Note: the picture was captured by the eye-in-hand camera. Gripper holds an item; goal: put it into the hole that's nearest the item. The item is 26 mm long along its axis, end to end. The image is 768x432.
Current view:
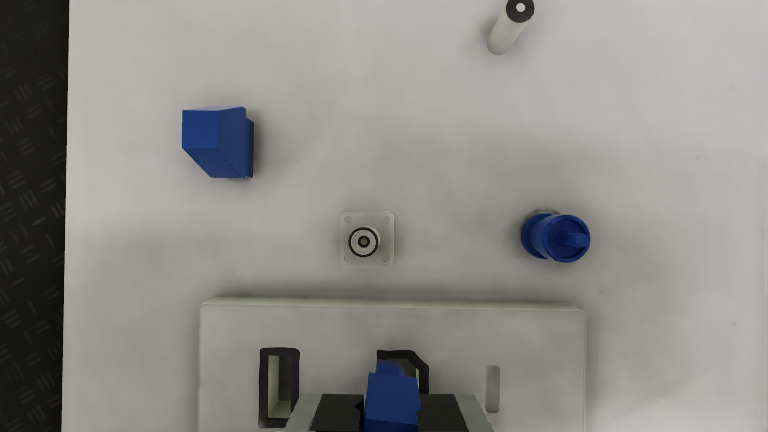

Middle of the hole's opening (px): [402, 389]
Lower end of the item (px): [387, 387]
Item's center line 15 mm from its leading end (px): [387, 428]
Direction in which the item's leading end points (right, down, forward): [0.00, -0.13, 0.99]
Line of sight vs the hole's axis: 27°
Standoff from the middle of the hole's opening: 6.9 mm
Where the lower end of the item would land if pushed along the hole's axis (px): [387, 376]
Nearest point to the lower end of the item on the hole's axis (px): [403, 401]
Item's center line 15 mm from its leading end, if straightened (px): [386, 419]
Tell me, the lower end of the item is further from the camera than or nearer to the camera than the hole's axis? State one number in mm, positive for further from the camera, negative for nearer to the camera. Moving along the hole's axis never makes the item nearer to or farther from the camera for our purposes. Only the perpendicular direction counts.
-3.9
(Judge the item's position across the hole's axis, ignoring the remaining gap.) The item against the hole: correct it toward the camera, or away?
away
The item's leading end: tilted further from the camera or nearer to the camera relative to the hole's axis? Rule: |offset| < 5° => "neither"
Nearer
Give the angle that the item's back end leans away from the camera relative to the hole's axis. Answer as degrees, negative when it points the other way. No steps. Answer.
8
